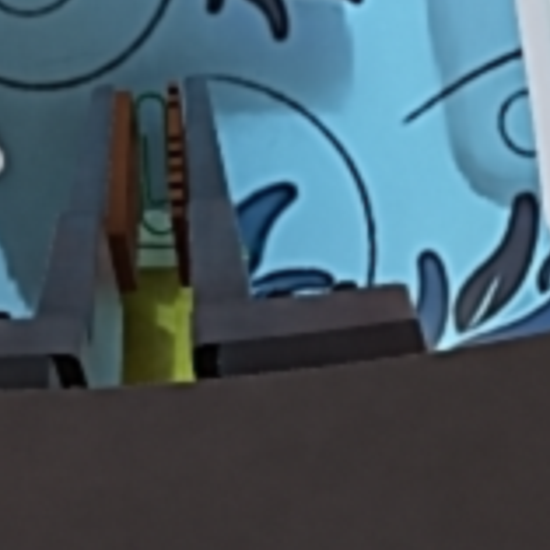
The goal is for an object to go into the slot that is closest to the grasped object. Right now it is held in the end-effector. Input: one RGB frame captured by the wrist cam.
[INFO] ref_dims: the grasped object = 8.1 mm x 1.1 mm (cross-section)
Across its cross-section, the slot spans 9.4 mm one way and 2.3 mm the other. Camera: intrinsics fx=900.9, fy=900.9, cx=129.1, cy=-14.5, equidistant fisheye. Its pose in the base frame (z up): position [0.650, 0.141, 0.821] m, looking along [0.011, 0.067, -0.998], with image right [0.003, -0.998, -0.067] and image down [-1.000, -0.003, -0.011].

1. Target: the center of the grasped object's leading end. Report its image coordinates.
x=161, y=236
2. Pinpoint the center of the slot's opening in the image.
x=152, y=245
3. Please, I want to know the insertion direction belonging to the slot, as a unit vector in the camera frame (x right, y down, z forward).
[0.00, 1.00, -0.01]
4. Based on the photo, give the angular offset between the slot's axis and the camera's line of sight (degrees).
74
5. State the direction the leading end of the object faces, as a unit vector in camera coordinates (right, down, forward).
[0.06, 0.99, 0.13]
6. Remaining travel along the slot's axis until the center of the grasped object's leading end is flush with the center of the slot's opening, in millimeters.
1 mm
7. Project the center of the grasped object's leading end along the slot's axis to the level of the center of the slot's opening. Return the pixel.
x=160, y=242
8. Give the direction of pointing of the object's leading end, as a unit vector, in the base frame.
[-0.99, -0.05, -0.14]
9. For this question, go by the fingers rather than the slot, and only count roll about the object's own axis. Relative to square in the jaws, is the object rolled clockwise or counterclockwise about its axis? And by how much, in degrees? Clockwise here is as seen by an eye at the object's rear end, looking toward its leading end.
Unclear from this view: somewhere between 31° clockwise and 8° counterclockwise. A closer look or another angle would help.
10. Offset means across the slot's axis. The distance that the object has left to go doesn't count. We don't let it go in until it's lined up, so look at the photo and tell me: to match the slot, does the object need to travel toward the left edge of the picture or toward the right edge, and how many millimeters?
Toward the left edge, 2 mm
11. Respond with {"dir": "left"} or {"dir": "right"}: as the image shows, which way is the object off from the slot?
{"dir": "right"}
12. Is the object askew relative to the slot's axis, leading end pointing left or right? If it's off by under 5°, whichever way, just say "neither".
neither
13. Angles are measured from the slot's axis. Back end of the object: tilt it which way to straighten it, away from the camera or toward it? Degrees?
Away from the camera, 8°
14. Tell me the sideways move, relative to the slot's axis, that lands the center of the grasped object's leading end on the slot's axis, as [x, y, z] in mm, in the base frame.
[0.0, 1.6, 2.2]
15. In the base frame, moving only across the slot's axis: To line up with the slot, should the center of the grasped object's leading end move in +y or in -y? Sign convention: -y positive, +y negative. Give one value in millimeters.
-2
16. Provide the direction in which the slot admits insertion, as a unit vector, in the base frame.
[-1.00, 0.00, 0.00]
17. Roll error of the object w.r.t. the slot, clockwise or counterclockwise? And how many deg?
Hard to tell from this view: probably between 31° clockwise and 9° counterclockwise. A closer look or another angle would help.
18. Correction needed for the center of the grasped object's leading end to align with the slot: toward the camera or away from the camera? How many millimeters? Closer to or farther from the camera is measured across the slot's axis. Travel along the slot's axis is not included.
Can't tell exactly from this view: somewhere between 7 mm toward and 4 mm away. A closer look or another angle would help.
